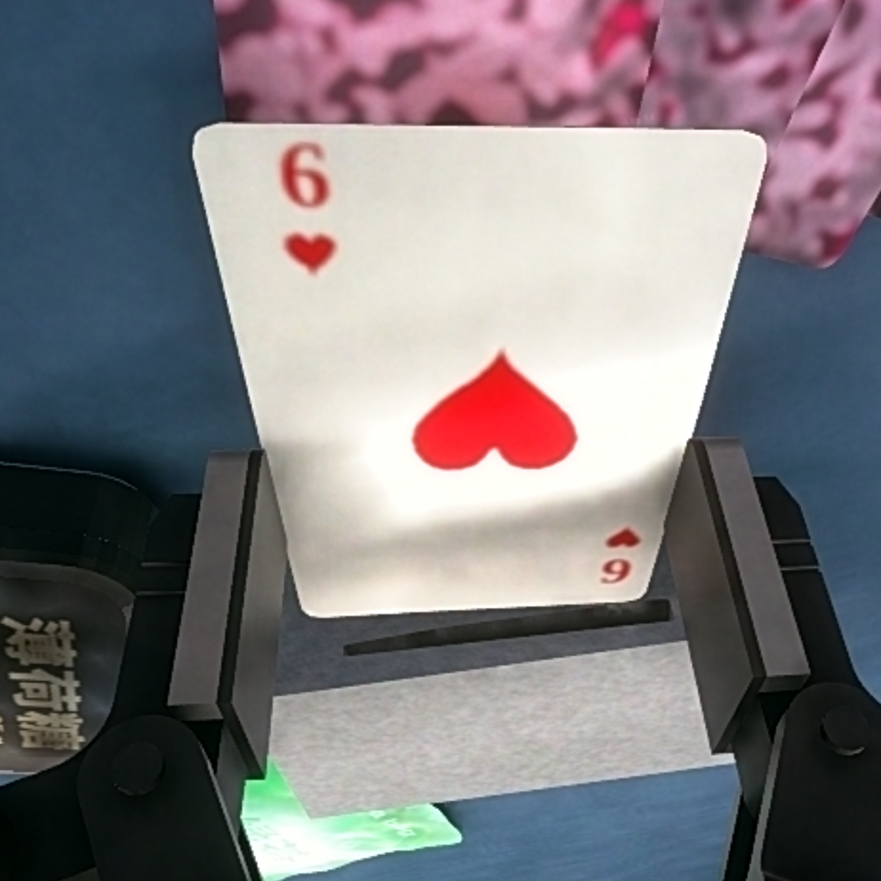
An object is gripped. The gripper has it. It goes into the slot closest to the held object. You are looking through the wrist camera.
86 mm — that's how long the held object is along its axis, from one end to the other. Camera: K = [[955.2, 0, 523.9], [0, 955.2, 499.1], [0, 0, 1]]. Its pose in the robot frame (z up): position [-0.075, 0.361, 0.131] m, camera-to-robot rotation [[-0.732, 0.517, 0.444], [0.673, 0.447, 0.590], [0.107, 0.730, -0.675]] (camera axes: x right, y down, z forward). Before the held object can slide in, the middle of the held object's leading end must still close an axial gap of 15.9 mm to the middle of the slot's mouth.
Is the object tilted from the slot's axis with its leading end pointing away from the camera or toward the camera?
Away

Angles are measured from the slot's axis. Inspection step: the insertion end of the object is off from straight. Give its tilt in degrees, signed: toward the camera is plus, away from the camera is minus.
-5.2°

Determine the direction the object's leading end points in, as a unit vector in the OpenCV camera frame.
[-0.05, 0.63, 0.78]

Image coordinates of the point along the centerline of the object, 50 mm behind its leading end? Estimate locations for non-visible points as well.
(481, 395)

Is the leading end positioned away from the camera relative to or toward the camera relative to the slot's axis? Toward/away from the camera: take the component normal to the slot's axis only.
Toward

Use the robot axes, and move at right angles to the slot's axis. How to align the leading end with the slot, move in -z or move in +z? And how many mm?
-z, 7 mm

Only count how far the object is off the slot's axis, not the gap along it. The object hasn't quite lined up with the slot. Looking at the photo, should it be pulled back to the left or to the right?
It should be pulled back to the right.

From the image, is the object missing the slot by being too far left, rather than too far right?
Yes

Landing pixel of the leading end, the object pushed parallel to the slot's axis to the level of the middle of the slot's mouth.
(489, 660)

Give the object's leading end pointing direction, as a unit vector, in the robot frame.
[0.71, 0.70, -0.07]

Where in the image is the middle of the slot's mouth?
(506, 627)

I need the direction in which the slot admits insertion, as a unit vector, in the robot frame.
[0.59, 0.81, 0.00]

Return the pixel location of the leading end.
(476, 608)

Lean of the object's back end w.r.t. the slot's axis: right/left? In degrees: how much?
Right, 8.2°
